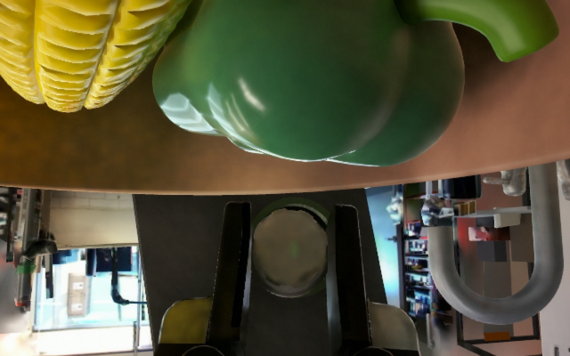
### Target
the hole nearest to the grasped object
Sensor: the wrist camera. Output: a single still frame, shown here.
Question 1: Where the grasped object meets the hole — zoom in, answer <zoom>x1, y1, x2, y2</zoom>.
<zoom>210, 166, 400, 356</zoom>
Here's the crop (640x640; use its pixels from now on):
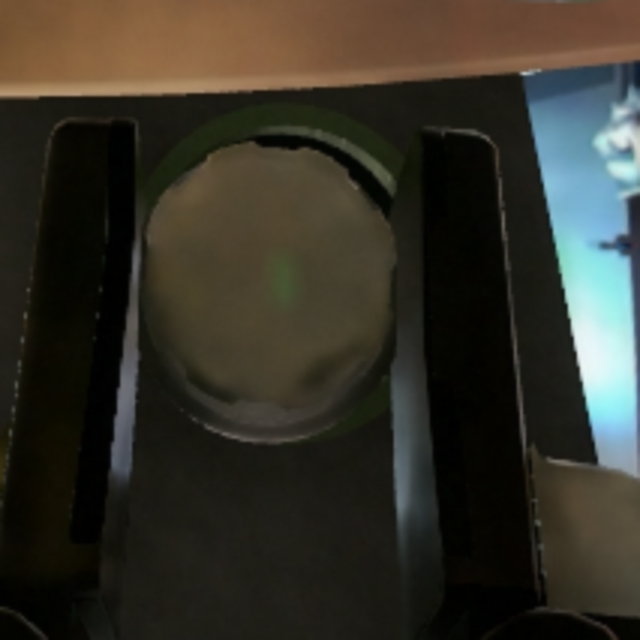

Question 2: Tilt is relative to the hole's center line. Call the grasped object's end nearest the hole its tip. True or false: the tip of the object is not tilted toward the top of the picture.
True

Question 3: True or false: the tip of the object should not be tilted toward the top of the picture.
False

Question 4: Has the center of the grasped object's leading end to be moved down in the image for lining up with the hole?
no

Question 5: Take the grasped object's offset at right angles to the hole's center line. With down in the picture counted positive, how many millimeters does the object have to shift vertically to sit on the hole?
-2 mm

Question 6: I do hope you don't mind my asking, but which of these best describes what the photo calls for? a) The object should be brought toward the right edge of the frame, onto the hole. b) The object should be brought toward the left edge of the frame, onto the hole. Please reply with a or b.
a

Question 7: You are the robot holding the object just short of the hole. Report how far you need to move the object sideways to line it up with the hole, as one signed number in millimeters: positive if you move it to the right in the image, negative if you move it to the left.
+2 mm
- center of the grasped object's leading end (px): (266, 296)
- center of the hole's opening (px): (286, 270)
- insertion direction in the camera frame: [0.00, 0.12, 0.99]
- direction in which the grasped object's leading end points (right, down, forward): [0.01, 0.22, 0.97]
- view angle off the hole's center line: 3 degrees

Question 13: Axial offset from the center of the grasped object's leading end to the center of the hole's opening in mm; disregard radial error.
Can't tell exactly from nearly end-on: roughly 5 to 21 mm. A side view would help.
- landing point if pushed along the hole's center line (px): (265, 291)
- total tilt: 6 degrees
